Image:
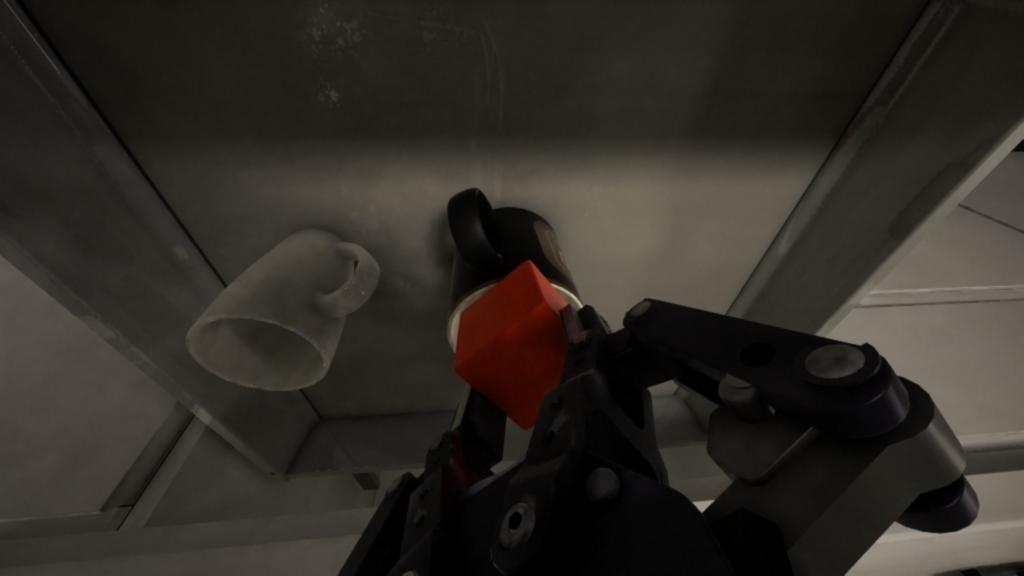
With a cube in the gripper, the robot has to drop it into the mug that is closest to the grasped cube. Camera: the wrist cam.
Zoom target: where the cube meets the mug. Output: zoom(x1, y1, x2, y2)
zoom(290, 40, 700, 450)
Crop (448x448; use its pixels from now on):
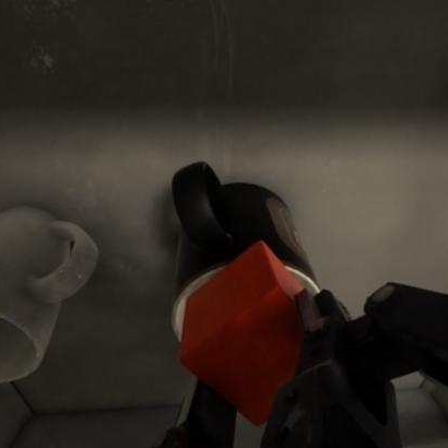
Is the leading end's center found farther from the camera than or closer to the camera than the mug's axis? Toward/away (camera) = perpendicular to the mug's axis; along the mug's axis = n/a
Closer
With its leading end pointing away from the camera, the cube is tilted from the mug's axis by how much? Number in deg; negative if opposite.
16
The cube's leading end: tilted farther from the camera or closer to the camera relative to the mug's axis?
Farther
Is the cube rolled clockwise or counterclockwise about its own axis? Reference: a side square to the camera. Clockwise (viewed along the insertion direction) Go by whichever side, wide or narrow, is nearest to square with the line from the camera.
Counterclockwise
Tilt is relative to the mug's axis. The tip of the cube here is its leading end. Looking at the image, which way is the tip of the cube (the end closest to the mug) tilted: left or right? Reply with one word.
left
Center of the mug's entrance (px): (248, 320)
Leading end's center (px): (253, 301)
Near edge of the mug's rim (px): (240, 266)
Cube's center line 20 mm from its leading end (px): (258, 323)
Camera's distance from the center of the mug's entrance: 21.6 cm
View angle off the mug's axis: 49°
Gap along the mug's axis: 13 mm
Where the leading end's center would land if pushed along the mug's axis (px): (250, 284)
